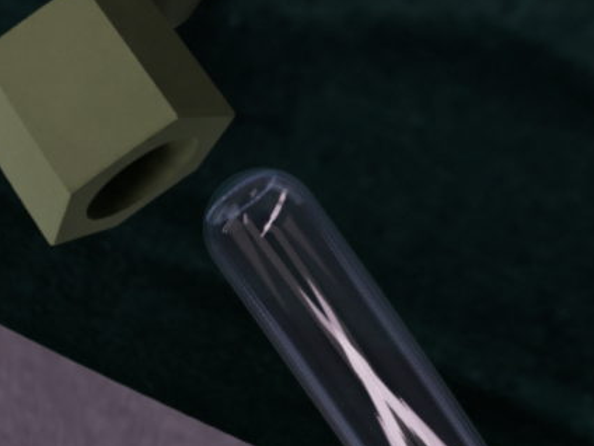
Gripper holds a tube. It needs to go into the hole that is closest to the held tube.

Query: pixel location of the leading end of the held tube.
(229, 180)
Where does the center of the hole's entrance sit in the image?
(142, 179)
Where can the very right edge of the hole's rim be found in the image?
(197, 140)
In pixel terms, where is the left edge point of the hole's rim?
(89, 218)
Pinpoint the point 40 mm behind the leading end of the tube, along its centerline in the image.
(373, 383)
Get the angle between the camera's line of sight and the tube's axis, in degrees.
73°
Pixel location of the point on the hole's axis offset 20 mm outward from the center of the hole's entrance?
(206, 271)
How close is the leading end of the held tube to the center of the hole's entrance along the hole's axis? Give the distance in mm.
10.8 mm
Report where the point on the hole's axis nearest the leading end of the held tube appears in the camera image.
(176, 228)
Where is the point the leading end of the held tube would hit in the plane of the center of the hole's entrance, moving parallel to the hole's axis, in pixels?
(193, 129)
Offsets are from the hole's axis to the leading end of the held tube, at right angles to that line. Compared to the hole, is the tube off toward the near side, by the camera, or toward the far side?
Toward the near side, 7.0 mm.
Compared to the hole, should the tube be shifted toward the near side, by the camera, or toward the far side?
Toward the far side, 7.0 mm.
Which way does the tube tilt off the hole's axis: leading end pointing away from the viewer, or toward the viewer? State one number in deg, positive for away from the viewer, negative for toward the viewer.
5
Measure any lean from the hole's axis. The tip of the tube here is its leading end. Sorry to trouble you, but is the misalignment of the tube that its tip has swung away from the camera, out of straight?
Yes
